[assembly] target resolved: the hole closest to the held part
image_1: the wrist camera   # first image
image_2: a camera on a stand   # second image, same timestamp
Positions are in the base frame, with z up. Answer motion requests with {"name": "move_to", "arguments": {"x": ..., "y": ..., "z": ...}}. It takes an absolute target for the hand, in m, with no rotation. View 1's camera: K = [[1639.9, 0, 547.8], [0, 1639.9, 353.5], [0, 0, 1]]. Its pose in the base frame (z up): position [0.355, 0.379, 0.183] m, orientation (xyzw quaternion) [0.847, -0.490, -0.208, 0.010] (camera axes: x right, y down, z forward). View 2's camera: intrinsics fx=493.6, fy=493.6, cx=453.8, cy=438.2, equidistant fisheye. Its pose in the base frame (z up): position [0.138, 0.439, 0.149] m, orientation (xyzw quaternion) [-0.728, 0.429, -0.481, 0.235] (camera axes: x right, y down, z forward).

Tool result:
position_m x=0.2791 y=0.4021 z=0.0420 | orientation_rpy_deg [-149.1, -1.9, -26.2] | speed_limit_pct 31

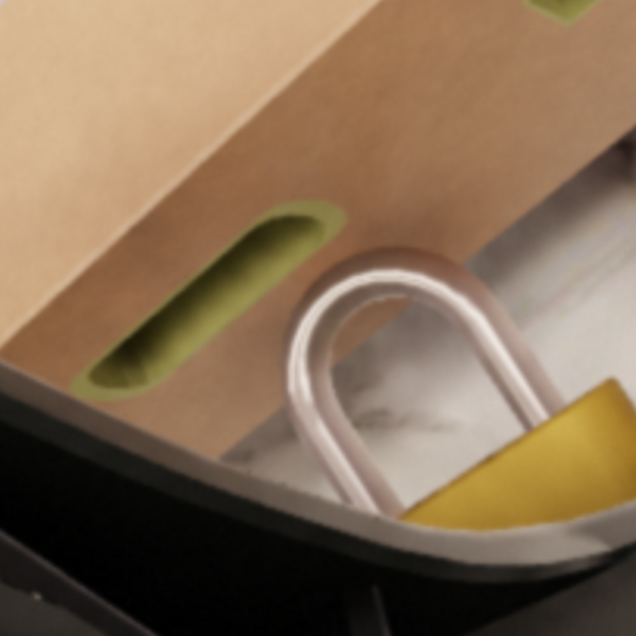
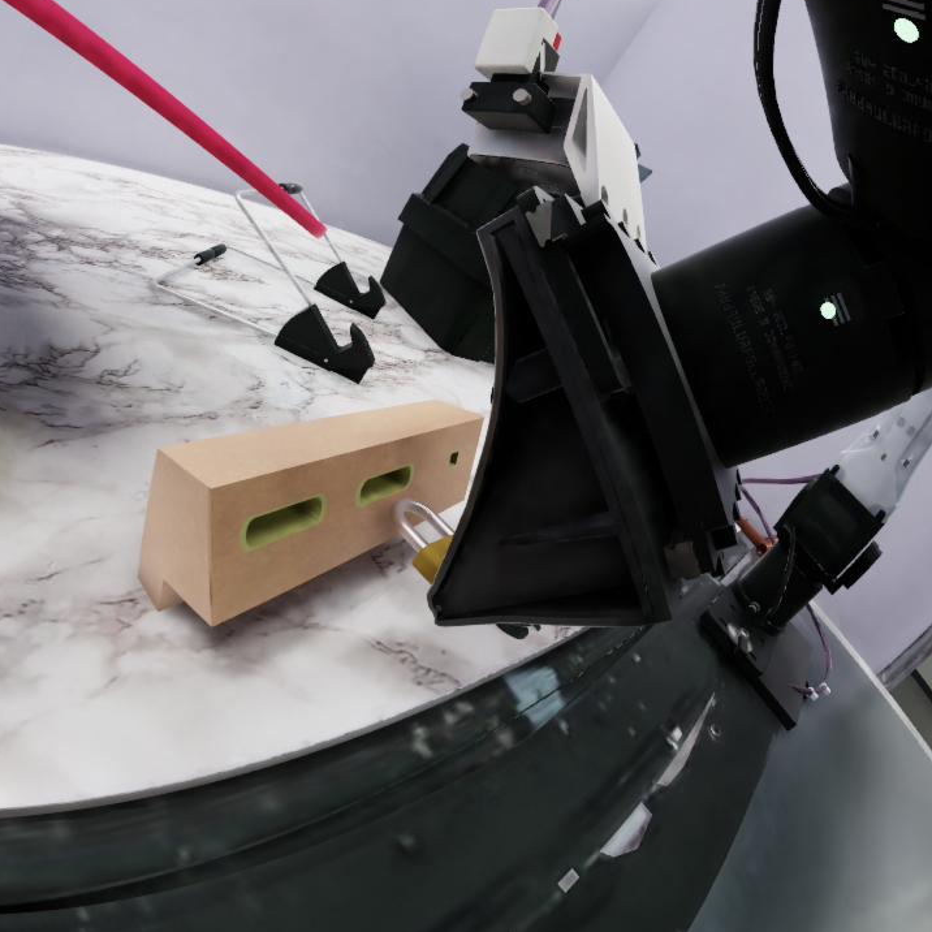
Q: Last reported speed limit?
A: 31%
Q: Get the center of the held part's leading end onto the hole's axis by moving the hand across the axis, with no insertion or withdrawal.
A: {"name": "move_to", "arguments": {"x": 0.2722, "y": 0.4087, "z": 0.0504}}
